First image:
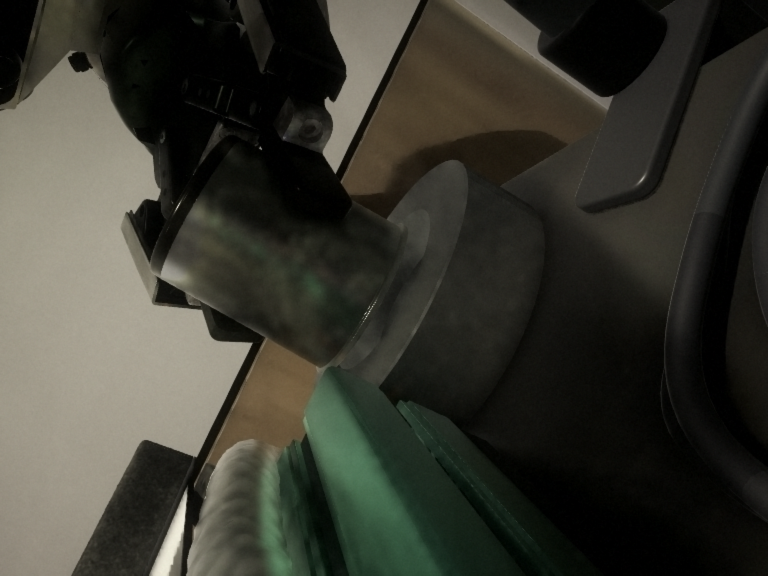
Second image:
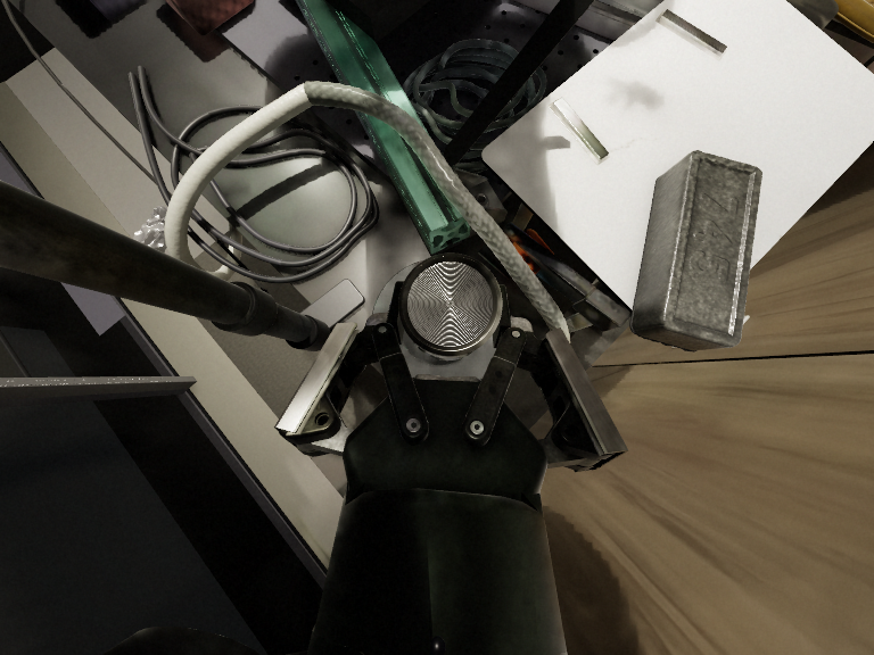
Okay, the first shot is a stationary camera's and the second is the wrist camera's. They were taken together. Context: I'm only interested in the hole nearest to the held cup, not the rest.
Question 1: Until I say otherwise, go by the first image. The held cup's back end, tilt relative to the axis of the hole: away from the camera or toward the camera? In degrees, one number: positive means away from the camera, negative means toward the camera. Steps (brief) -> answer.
If it were straight, the held cup would be seen about 76° from end-on
It's seen about 79° from end-on
Its back end leans 79 - 76 = 3° away from the camera, so its leading end points toward the camera
Answer: 3

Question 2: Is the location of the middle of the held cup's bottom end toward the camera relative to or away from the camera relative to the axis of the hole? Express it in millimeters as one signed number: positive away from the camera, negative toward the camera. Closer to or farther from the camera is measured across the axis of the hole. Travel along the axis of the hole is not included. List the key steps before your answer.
Leading end at (363, 298), hole at (380, 287)
Gap along the axis ≈ 3.6 mm
Pushed straight in, it lands at (371, 303)
Its miss has a component of 0.9 px away from the camera
Scale that way ≈ 0.7 px/mm
Offset = 0.9 / 0.7 = 1.3 mm
Answer: 1.3
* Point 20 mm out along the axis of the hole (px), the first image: (333, 263)
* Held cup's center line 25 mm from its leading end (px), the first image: (305, 265)
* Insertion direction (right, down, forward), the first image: [0.85, 0.44, 0.27]
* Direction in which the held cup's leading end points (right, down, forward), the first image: [0.85, 0.49, 0.21]
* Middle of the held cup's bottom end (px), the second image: (447, 319)
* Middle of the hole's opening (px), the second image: (439, 322)
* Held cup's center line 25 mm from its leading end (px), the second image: (448, 315)
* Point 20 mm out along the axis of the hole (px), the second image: (439, 317)
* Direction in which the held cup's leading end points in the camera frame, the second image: [0.02, 0.09, 1.00]
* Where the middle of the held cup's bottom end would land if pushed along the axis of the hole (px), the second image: (447, 320)

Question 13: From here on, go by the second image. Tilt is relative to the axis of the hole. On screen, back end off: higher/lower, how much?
Lower, 4°

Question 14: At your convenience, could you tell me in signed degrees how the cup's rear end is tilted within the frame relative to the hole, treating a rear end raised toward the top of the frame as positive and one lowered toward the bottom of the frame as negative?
-4°
